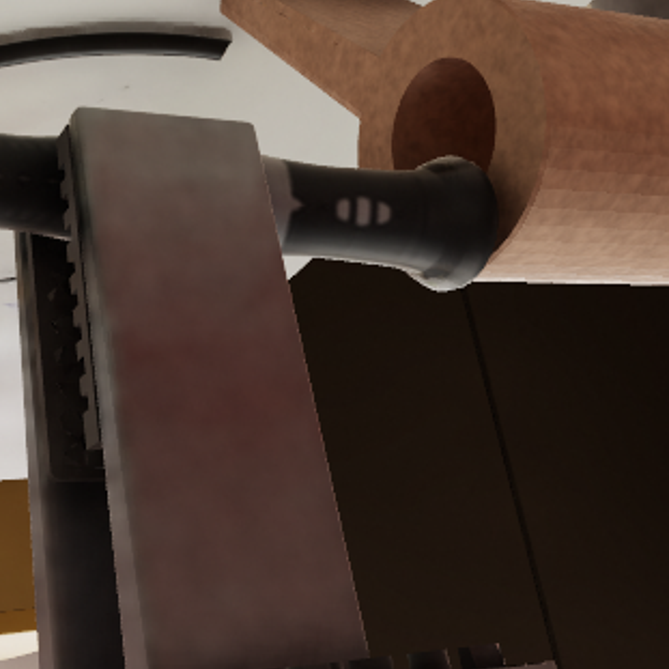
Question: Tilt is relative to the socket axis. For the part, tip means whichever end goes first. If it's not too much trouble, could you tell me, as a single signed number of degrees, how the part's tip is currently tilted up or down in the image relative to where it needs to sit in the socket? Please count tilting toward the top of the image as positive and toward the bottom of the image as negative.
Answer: -2°

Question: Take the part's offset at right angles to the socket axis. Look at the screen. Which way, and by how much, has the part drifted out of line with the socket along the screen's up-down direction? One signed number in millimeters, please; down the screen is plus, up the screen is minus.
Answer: +13 mm

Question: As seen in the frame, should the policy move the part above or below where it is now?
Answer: Above

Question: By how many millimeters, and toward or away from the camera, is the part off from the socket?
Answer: 7 mm toward the camera.
